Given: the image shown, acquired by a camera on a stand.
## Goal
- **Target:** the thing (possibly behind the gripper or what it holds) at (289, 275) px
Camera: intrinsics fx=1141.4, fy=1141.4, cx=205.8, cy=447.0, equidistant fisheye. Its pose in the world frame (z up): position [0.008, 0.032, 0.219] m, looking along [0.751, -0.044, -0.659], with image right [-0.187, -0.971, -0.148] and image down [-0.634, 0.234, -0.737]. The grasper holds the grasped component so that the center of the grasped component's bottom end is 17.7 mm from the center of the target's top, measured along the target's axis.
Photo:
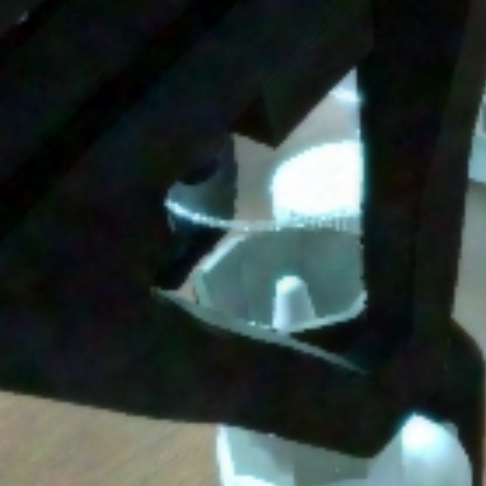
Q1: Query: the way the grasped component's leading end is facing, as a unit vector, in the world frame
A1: [0.08, -0.02, -1.00]
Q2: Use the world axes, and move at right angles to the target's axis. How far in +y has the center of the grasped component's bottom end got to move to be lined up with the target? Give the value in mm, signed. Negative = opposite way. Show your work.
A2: Move right ≈ -0.3 mm, along [-0.18, -0.98, 0.00]
Move away from the camera ≈ 0.5 mm, along [0.98, -0.18, 0.00]
y: -0.3 × -0.98 + 0.5 × -0.18 = 0.2 mm
=> +0.2
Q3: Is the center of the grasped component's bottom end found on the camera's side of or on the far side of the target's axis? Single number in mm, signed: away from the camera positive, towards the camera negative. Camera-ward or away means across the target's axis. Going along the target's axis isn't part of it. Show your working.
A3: Leading end at (275, 152), target at (289, 275)
Gap along the axis ≈ 17.7 mm
Pushed straight on, it lands at (291, 276)
Its miss has a component of 2.2 px towards the camera
Scale that way ≈ 4.36 px/mm
Offset = 2.2 / 4.36 = 0.5 mm
=> -0.5
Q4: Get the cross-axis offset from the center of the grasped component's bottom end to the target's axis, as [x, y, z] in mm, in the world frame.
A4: [0.5, 0.2, 0.0]
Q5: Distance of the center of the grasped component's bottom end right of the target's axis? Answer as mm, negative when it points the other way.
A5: +0.3
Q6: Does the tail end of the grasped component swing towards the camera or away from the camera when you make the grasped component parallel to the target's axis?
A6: away
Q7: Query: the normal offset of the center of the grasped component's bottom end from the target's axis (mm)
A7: 0.6 mm
